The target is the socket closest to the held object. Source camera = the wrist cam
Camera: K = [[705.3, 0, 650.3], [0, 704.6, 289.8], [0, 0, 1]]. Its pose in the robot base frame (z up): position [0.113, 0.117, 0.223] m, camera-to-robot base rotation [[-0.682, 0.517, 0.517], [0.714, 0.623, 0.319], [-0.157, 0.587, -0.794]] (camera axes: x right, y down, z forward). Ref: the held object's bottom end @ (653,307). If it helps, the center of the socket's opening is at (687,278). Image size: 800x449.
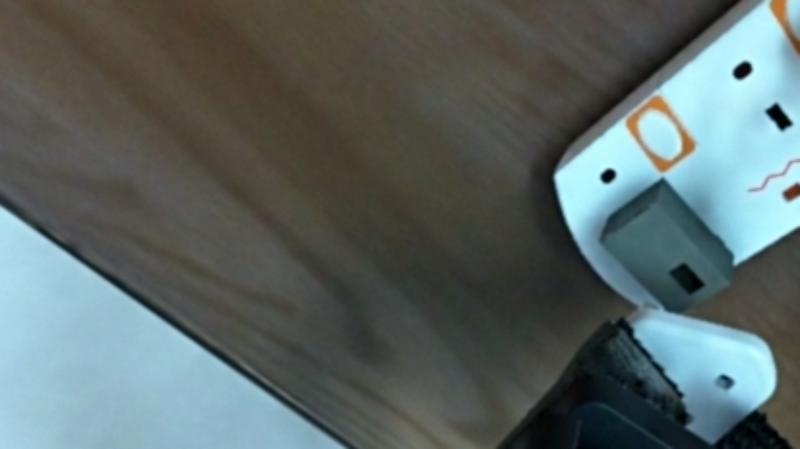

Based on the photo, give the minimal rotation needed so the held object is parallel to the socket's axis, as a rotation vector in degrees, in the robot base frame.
[0, 1, 0]

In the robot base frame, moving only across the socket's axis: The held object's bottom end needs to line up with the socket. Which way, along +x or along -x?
-x

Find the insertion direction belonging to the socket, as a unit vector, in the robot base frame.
[0.00, 0.00, -1.00]

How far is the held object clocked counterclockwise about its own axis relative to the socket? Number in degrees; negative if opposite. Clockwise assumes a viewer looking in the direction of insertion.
15

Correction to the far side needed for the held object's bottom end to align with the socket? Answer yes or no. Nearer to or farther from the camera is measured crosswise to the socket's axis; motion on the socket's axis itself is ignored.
no

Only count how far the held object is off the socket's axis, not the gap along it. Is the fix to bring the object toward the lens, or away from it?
Toward the lens, 4.9 mm.

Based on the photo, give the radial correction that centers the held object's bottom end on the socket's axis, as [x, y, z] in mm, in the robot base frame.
[-8.7, 4.1, 0.0]

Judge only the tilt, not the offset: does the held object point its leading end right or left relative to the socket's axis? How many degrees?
left, 1 deg

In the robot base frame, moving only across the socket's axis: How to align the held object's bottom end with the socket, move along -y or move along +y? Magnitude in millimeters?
+y, 4.1 mm
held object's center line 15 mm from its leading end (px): (645,338)
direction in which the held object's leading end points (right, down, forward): [0.15, -0.57, 0.81]
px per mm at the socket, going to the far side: 2.6
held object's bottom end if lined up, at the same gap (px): (682,301)
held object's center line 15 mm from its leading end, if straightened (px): (645,339)
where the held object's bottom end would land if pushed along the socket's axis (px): (658,285)
